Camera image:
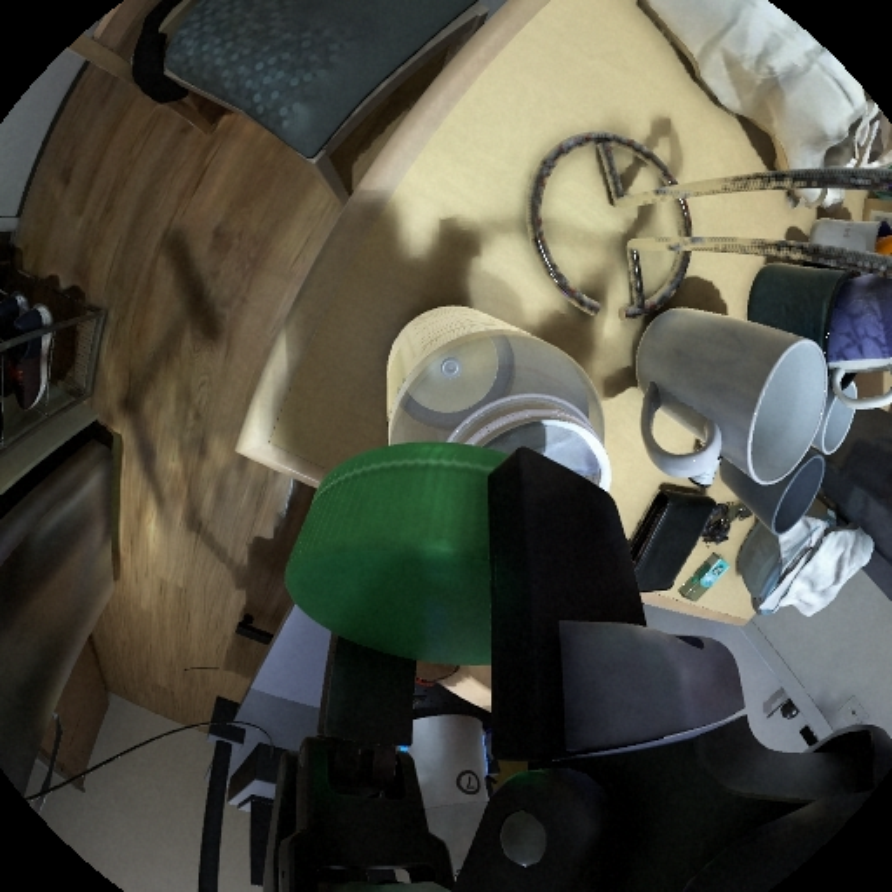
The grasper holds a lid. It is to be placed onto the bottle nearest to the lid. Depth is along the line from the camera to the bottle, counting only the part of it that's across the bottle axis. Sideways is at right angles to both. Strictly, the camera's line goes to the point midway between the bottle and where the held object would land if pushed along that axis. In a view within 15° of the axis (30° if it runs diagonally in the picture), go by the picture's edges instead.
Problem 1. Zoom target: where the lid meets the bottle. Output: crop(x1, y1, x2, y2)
crop(170, 290, 720, 840)
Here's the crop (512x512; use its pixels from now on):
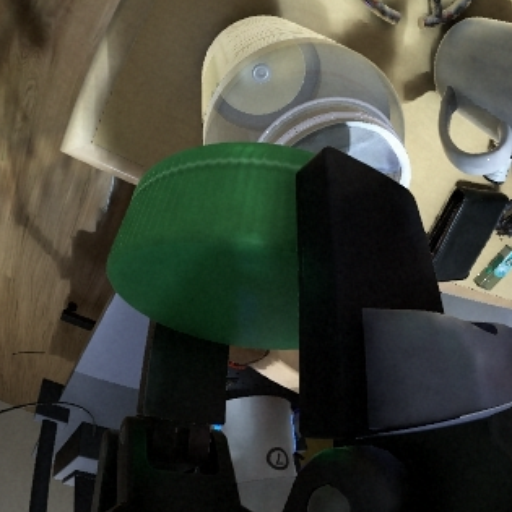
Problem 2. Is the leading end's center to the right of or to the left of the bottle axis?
Left
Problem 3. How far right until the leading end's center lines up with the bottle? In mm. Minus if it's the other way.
23.3
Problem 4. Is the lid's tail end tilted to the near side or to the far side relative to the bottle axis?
Far side
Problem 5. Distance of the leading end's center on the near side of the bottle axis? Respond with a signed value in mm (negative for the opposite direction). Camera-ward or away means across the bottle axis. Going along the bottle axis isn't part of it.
16.0
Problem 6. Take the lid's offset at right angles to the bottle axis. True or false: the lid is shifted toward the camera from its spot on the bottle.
True
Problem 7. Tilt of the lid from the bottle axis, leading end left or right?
Right
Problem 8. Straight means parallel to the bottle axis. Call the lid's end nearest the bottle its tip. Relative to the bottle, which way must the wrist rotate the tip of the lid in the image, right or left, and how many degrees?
Left, 20 degrees
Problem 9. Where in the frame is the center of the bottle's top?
(340, 196)
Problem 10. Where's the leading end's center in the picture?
(258, 236)
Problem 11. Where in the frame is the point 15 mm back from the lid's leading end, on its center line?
(251, 297)
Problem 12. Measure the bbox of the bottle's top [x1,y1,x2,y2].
[259, 121, 411, 257]
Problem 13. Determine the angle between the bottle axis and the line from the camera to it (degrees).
41 degrees
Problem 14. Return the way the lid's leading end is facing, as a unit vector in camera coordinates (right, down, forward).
[0.11, -0.68, 0.73]
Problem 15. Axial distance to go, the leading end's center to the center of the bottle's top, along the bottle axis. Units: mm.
20.5 mm
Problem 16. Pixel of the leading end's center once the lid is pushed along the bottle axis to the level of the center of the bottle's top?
(247, 188)
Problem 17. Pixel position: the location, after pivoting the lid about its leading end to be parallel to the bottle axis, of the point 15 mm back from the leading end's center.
(270, 285)
